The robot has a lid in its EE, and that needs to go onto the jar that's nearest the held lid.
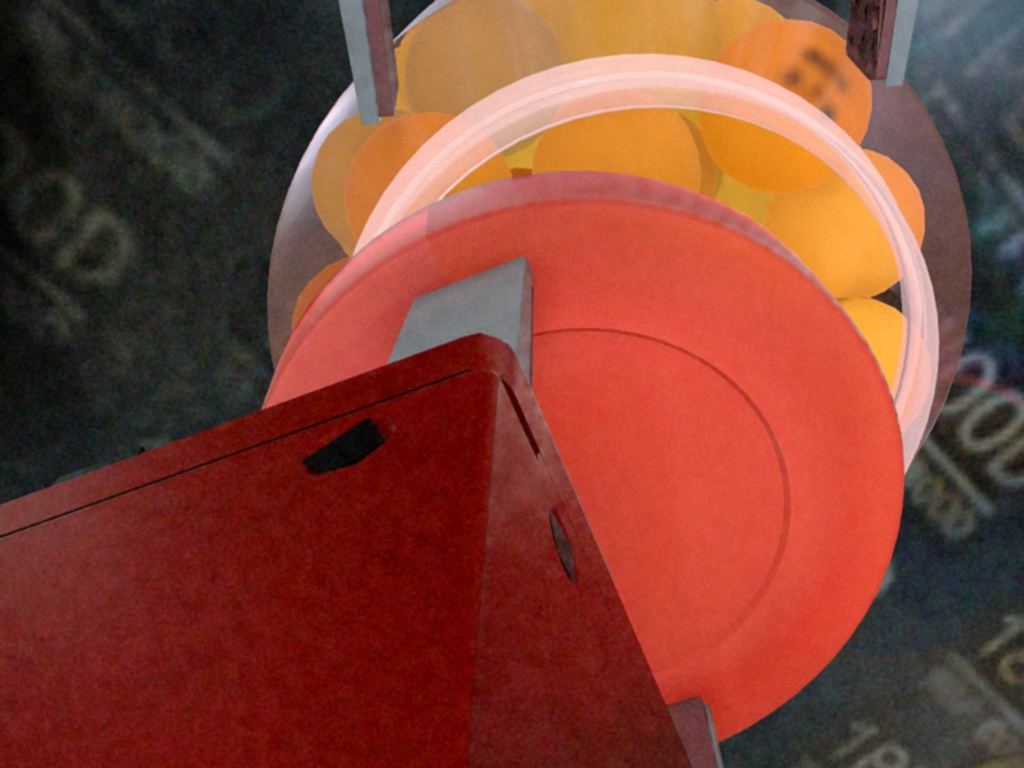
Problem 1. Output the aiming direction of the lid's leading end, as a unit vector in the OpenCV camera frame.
[-0.03, -0.40, 0.92]
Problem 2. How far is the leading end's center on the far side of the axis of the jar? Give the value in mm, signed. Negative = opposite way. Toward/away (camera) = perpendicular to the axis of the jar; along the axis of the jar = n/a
+11.7
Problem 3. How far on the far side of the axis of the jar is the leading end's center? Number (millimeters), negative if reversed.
+11.7
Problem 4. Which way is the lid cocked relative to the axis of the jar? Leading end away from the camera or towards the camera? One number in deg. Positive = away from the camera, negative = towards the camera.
-1
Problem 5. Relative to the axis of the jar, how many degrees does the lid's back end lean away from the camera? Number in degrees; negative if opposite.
+1
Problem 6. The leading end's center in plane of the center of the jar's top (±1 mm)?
No
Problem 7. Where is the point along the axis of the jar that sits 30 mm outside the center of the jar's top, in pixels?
(667, 459)
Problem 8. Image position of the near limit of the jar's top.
(571, 96)
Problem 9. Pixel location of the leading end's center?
(568, 474)
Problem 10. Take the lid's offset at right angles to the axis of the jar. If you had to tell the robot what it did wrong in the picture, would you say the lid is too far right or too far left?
I'd say it's too far left.
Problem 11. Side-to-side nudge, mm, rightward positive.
19.1 mm
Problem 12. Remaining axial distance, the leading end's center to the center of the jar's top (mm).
4.4 mm
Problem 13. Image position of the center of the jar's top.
(643, 393)
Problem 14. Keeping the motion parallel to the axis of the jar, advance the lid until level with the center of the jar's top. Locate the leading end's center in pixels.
(567, 465)
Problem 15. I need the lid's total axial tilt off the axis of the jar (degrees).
1
